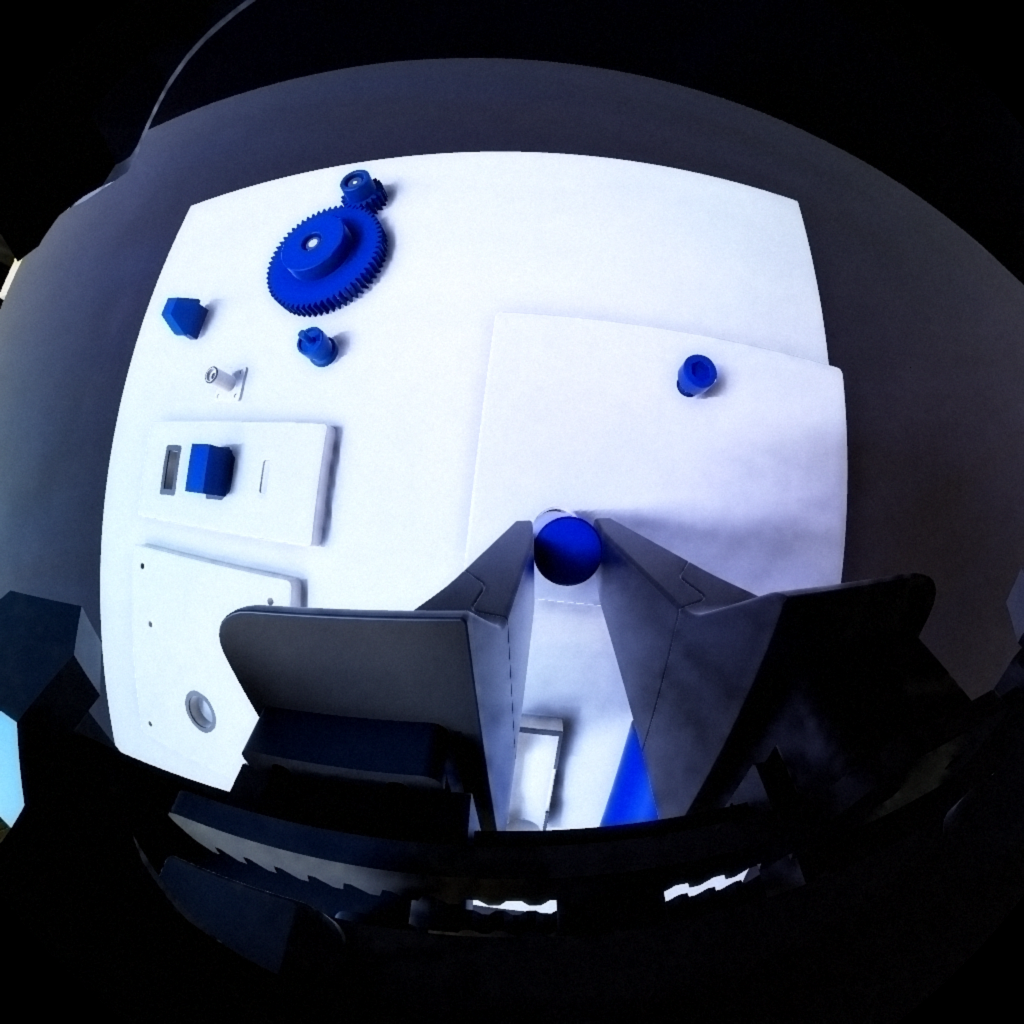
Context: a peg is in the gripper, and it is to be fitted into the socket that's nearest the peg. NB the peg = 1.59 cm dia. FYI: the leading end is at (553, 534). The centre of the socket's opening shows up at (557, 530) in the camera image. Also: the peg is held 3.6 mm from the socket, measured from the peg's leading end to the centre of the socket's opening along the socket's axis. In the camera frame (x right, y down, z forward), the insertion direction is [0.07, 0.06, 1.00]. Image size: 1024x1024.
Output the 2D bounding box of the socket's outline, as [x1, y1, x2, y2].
[532, 506, 581, 555]

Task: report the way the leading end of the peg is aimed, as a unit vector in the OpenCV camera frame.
[0.02, -0.03, 1.00]

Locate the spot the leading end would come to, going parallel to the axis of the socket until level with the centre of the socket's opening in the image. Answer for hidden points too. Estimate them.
(552, 534)

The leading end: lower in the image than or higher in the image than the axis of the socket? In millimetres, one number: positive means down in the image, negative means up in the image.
1

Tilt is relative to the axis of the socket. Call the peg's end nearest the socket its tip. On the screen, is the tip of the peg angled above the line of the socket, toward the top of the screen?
Yes

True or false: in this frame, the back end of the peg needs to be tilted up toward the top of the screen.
True

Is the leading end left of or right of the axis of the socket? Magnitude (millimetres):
2 mm left

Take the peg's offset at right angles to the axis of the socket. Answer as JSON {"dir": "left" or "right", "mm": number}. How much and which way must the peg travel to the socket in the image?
{"dir": "right", "mm": 2}

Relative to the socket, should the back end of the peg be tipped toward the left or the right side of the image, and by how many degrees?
Toward the left side, 2.9 degrees

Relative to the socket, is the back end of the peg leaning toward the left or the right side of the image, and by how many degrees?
Toward the right side, 2.9 degrees
